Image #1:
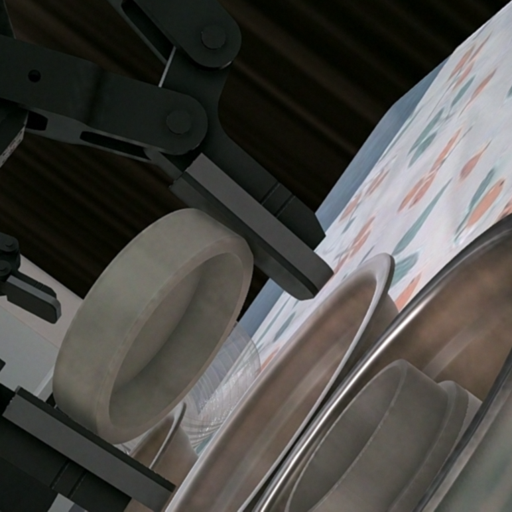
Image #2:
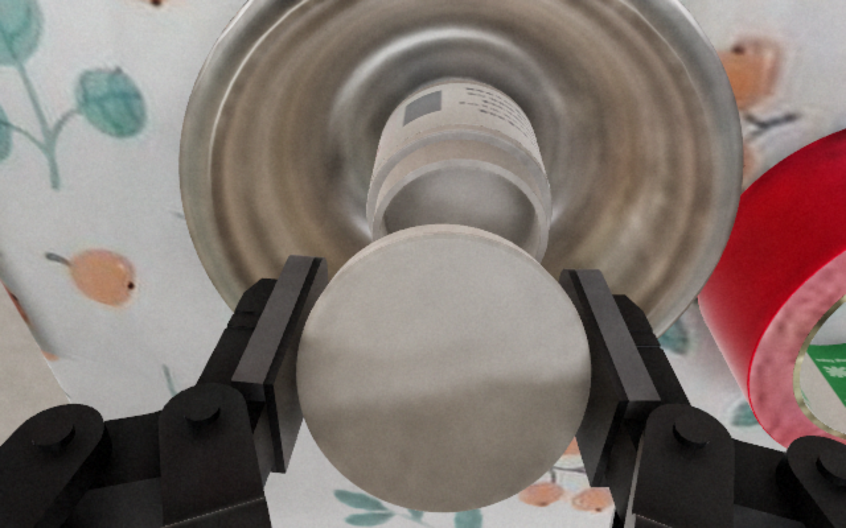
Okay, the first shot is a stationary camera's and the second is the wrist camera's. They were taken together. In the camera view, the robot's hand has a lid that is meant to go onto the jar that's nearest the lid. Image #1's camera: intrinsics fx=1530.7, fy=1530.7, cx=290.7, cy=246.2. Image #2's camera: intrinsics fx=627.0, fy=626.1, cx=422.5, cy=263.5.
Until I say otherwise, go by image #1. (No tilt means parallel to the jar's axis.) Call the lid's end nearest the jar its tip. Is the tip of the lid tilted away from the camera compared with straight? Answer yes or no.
no
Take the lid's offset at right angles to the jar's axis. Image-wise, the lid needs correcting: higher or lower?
Higher
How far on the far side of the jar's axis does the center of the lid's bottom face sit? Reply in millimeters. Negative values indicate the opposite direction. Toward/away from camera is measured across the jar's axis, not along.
-1
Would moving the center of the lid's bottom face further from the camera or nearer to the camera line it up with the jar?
Further
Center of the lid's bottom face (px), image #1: (178, 342)
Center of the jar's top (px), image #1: (344, 440)
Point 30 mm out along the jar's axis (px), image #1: (230, 357)
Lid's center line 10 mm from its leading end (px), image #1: (141, 316)
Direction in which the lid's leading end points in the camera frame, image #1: [0.79, 0.52, -0.32]
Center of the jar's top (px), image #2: (459, 239)
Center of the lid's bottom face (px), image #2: (441, 356)
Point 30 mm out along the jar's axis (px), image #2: (461, 318)
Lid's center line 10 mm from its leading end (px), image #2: (443, 375)
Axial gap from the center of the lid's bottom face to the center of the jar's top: 41 mm
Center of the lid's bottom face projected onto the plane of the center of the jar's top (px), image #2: (443, 241)
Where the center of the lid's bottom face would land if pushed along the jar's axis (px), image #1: (334, 456)
